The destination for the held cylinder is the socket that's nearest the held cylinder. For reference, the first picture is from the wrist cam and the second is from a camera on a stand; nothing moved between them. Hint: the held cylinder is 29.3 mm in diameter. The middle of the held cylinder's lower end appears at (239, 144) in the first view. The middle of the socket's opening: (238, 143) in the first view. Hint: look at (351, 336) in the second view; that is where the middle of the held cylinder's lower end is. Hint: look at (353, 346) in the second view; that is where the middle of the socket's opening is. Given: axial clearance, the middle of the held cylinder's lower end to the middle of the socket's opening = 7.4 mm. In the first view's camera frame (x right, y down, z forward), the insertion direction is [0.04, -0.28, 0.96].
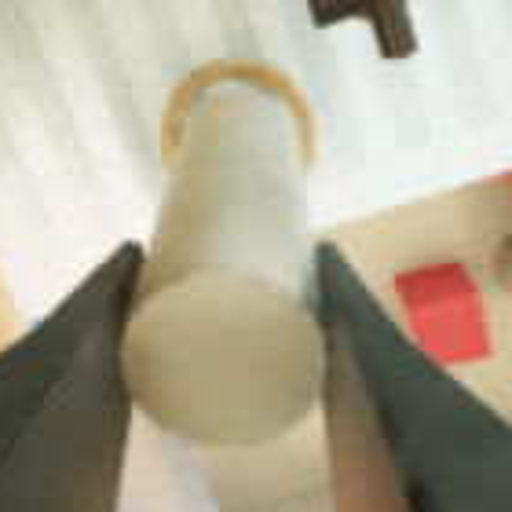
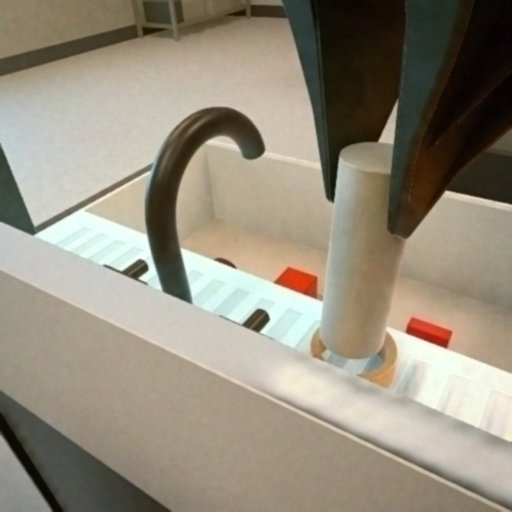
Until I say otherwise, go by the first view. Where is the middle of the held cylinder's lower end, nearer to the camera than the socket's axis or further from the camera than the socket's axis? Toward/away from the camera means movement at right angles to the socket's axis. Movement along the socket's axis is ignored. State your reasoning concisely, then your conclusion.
The first view: leading end at (239, 144), socket at (238, 143)
The second view: leading end at (351, 336), socket at (353, 346)
Let g be the gap along the axis, d the offset away from the first view's camera, and s the offset to the right in the first view
s ≈ 0.3 mm
In the first view it looks 0.3 mm out along the axis: 0.28 g + 0.96 d = 0.3
In the second view it looks 4.2 mm out along the axis: 0.69 g + 0.53 d + 0.5 s = 4.2
Solving: g = 7.3 mm, d = -1.8 mm
=> nearer
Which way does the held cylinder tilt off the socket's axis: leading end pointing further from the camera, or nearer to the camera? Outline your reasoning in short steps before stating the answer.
If it were straight, the held cylinder would be seen about 16° from end-on
It's seen about 20° from end-on
Its rear end leans 20 - 16 = 4° further from the camera, so its leading end points nearer to the camera
=> nearer
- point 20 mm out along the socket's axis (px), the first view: (236, 166)
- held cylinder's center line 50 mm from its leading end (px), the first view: (232, 237)
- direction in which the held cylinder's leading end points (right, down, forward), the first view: [0.05, -0.35, 0.94]
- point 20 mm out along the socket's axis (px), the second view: (356, 315)
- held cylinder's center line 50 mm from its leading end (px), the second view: (366, 246)
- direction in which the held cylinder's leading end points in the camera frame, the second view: [-0.01, 0.83, 0.56]
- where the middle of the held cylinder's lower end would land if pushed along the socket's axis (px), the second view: (350, 347)
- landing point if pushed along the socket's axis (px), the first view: (239, 136)
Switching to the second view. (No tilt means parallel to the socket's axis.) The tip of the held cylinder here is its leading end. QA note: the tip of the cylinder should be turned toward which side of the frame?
Right
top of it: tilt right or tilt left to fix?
left
